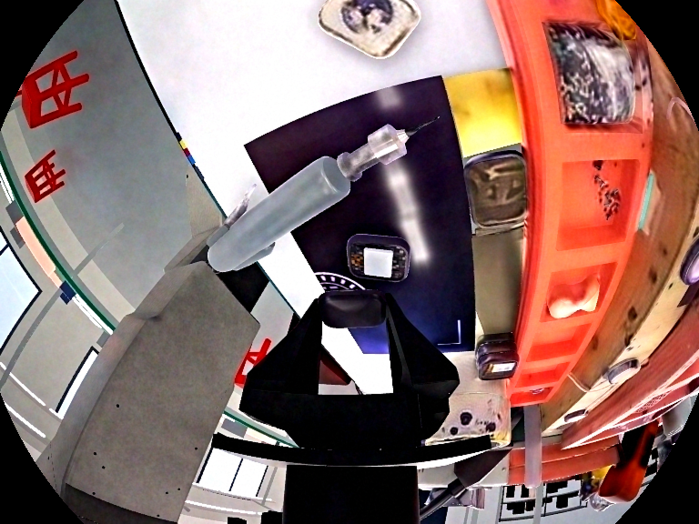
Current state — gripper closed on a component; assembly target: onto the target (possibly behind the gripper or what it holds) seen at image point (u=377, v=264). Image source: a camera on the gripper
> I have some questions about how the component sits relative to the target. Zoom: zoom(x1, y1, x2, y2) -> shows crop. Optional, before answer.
zoom(300, 230, 440, 370)
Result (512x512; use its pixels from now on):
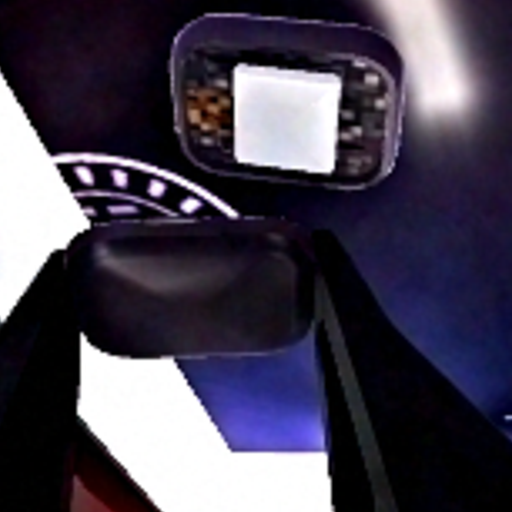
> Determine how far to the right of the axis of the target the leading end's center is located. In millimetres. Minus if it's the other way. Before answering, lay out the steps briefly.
Leading end at [193, 286], target at [284, 126]
Gap along the axis ≈ 35.4 mm
Pushed straight on, it lands at [234, 148]
Its miss has a component of 42.8 px to the left
Scale that way ≈ 5.13 px/mm
Offset = 42.8 / 5.13 = 8.3 mm
So: -8.3
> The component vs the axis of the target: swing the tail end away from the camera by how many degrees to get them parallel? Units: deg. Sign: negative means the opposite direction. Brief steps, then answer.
If it were straight, the component would be seen about 54° from end-on
It's seen about 51° from end-on
Its tail end leans 54 - 51 = 3° nearer to the camera, so its leading end points further from the camera
So: 3
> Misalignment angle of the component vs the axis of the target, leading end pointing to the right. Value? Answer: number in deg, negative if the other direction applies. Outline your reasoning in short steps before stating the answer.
Leading end at [193, 286]
10 mm back along its center line: [192, 332]
If it were straight, that would be at [179, 332]
The difference has a component of 13.2 px to the right
At about 6.0 px/mm, that's 13.2 / 6.0 = 2.2 mm
Its tail end leans asin(2.2 / 10) = 13° that way, so its leading end points to the left
So: -13
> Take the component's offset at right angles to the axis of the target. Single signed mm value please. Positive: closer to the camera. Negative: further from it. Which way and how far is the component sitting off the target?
-9.2
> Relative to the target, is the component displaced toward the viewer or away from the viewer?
Away from the viewer
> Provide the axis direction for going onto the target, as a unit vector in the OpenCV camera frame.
[0.24, -0.66, 0.71]
